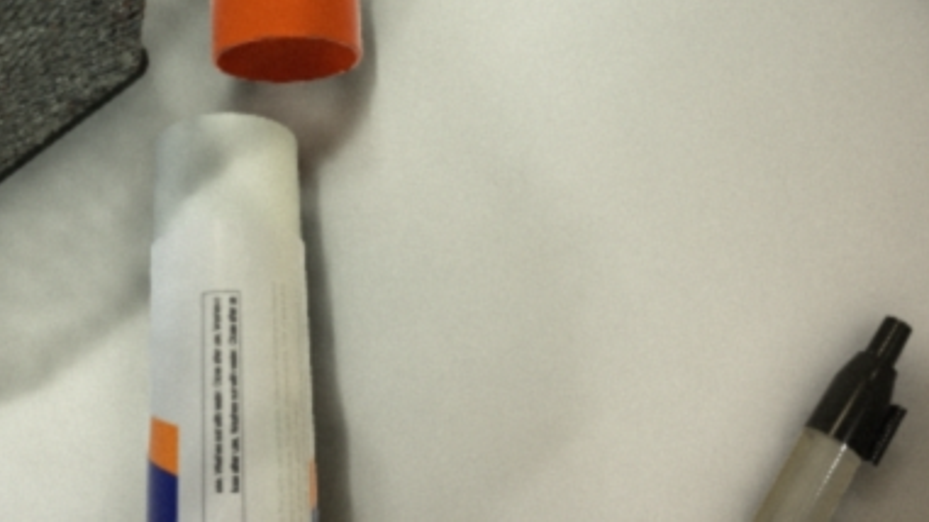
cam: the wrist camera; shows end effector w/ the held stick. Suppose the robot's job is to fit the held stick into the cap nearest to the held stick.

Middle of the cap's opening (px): (287, 60)
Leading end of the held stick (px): (226, 146)
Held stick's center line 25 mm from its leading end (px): (228, 281)
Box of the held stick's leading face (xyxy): [156, 113, 296, 175]
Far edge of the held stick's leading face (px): (228, 175)
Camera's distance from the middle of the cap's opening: 20.4 cm
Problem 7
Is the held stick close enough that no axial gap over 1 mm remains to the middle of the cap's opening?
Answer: No
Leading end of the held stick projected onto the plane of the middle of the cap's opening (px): (224, 60)
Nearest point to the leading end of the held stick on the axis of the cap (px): (289, 146)
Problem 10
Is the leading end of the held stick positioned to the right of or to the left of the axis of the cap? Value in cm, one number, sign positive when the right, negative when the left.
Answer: -1.13
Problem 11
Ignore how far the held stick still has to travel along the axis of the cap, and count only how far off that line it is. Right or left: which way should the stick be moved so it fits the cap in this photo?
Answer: right
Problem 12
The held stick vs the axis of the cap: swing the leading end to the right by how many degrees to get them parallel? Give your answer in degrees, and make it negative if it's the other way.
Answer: 0
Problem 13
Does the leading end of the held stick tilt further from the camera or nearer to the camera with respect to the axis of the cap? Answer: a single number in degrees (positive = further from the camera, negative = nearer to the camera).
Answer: 12
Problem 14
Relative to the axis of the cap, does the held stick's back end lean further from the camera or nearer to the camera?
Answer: Nearer
